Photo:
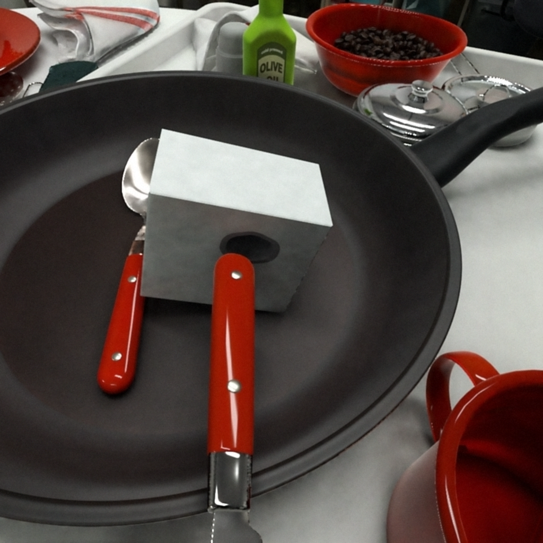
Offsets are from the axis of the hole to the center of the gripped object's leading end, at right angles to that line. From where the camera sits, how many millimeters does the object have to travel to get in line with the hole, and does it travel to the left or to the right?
7.3 mm, to the right

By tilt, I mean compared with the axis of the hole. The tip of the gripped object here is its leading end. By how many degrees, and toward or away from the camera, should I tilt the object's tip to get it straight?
4.6 degrees, toward the camera.

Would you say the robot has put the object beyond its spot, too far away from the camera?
No

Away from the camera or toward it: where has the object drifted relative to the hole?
Toward it
